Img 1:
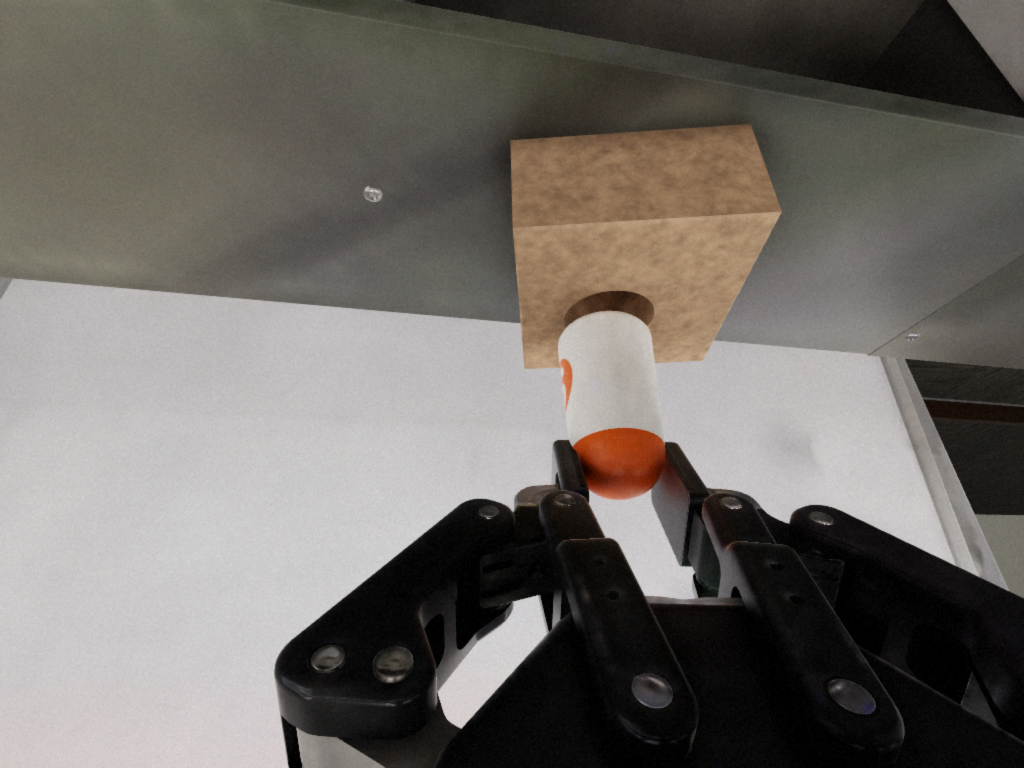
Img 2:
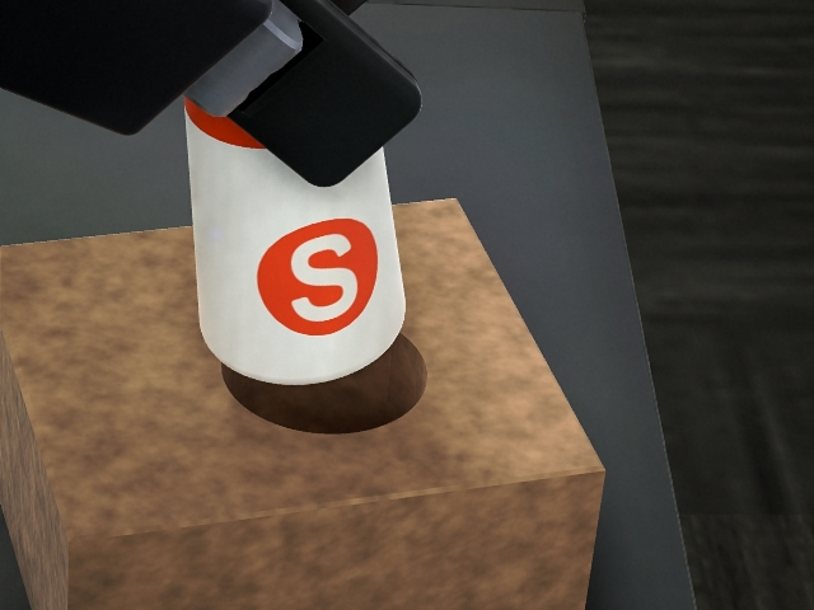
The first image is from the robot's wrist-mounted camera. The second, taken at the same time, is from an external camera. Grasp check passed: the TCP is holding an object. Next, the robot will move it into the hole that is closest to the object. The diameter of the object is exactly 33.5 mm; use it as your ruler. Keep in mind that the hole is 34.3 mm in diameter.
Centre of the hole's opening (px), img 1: (608, 318)
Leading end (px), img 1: (603, 339)
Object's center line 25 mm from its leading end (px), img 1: (610, 395)
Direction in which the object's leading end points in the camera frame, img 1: [0.01, -0.81, 0.59]
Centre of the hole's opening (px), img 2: (324, 369)
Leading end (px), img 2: (303, 325)
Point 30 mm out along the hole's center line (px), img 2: (335, 221)
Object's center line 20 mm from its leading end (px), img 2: (293, 228)
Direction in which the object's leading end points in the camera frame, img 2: [0.06, 0.77, 0.64]
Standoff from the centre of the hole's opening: 12.7 mm
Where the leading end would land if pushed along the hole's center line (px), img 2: (299, 386)
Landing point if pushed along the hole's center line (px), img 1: (600, 310)
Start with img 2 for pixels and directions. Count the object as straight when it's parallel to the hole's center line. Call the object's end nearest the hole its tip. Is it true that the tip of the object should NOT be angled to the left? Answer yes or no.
no
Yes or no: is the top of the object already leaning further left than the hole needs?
yes
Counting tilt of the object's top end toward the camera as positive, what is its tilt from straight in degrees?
4°
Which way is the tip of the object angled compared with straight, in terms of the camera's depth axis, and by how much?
Away from the camera, 4°
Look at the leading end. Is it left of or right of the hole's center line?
Left
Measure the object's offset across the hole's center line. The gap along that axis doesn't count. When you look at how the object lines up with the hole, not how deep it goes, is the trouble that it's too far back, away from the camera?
No
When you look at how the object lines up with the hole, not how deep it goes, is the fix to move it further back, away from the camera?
Yes
